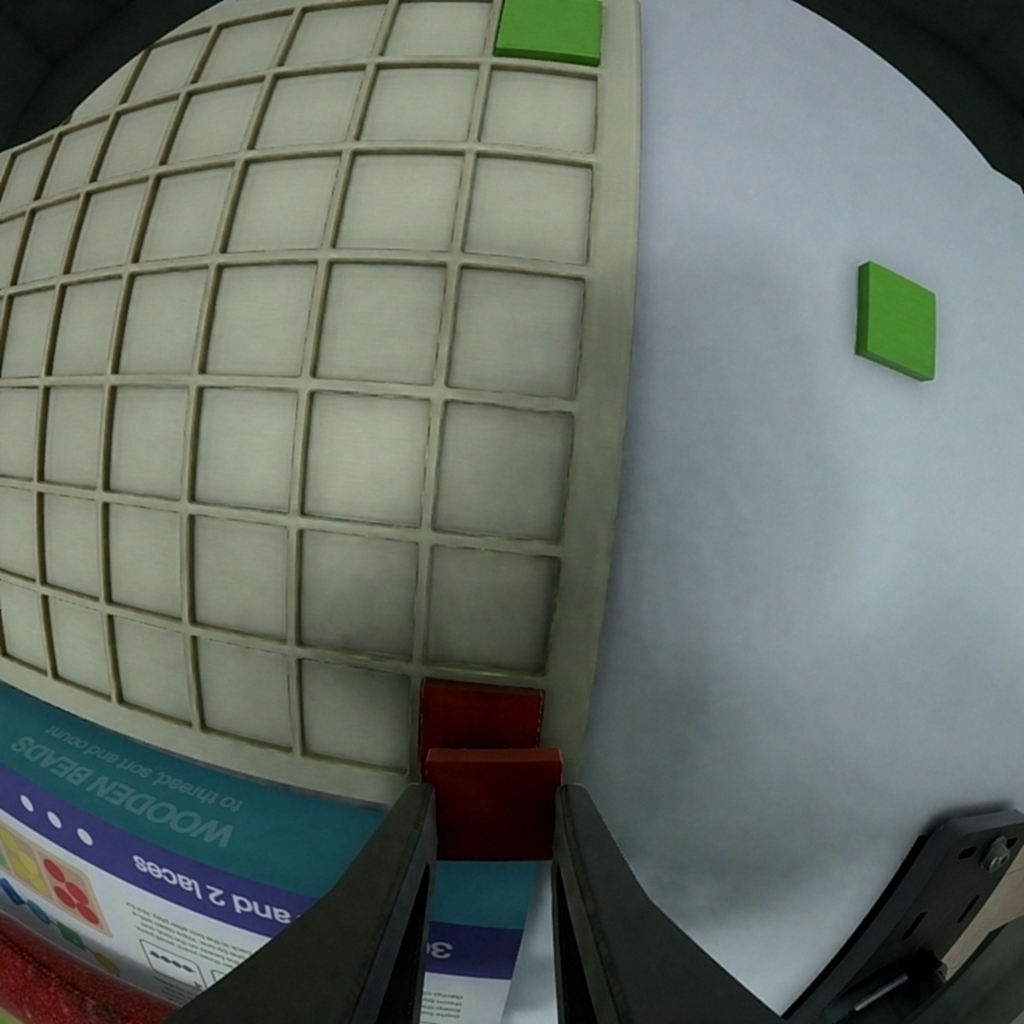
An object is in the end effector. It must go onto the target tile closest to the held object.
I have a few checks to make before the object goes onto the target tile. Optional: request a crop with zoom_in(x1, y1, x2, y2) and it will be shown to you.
zoom_in(340, 620, 640, 920)
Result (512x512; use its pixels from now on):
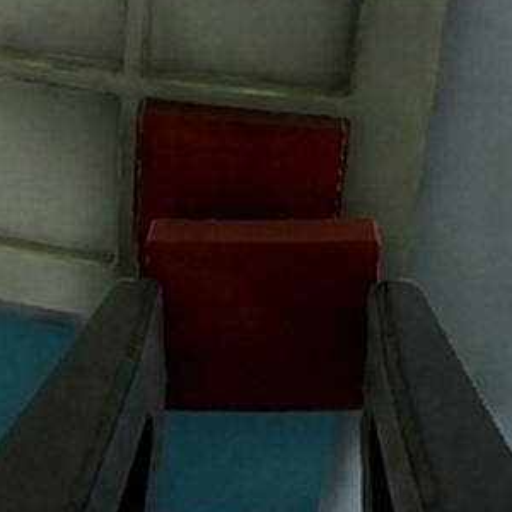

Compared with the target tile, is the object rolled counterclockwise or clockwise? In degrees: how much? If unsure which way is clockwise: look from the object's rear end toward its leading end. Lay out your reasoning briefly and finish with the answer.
Across its leading end, its midline runs from [158, 306] to [372, 305]
Matched to the target tile, that would run from [158, 299] to [371, 312]
So it's rolled about 5° counterclockwise
Answer: 5 degrees counterclockwise

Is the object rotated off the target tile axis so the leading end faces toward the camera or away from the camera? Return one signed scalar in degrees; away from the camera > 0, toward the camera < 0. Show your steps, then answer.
If it were straight, the object would be seen about 37° from end-on
It's seen about 35° from end-on
Its rear end leans 37 - 35 = 2° toward the camera, so its leading end points away from the camera
Answer: 2

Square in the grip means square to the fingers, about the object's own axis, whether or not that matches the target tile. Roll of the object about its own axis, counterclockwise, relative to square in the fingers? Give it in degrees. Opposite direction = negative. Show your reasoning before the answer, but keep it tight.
Across its leading end, its midline runs from [158, 306] to [372, 305]
Square in the fingers, that would run from [158, 303] to [371, 308]
So it's rolled about 2° counterclockwise
Answer: 2

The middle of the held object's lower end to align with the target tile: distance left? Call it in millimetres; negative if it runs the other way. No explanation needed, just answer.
4.2

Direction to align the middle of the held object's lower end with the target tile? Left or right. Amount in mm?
4.2 mm left

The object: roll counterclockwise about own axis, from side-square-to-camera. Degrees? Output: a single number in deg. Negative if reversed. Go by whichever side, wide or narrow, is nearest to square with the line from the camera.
2

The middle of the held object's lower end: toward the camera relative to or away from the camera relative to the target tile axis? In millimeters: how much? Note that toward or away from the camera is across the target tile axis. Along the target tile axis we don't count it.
6.7 mm away

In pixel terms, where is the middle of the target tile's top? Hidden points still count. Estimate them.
[236, 210]

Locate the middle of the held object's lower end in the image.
[265, 308]

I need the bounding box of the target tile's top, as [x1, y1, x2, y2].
[135, 112, 347, 295]

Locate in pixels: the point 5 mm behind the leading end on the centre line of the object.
[264, 332]

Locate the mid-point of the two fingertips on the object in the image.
[265, 312]

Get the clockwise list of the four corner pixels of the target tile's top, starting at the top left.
[139, 112], [347, 128], [327, 295], [135, 279]

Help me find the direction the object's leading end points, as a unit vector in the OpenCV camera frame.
[-0.02, -0.06, 1.00]

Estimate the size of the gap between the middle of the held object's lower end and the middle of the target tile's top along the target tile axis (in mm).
11.8

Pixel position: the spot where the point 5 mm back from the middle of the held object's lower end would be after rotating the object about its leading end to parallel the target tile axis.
[264, 333]

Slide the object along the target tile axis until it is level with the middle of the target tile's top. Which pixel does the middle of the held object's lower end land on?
[266, 255]

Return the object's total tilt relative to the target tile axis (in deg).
2

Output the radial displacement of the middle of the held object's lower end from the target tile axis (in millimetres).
7.9
